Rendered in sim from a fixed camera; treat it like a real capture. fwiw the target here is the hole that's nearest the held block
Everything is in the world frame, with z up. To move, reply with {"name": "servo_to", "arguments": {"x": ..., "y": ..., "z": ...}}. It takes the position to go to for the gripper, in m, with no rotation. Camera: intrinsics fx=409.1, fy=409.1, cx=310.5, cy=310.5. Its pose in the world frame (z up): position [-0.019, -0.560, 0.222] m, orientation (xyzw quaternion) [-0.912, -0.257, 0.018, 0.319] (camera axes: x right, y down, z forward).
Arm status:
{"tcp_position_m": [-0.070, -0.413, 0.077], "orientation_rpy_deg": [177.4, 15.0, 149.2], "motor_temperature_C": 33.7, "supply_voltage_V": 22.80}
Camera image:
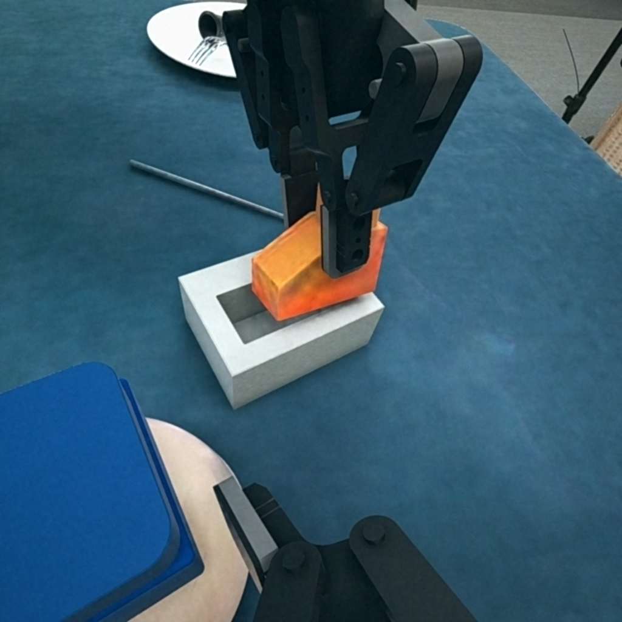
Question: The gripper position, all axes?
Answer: [-0.070, -0.413, 0.077]
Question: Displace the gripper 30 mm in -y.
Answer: {"name": "servo_to", "arguments": {"x": -0.070, "y": -0.443, "z": 0.077}}
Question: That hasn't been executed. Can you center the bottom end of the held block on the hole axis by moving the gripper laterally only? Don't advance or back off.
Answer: {"name": "servo_to", "arguments": {"x": -0.084, "y": -0.421, "z": 0.077}}
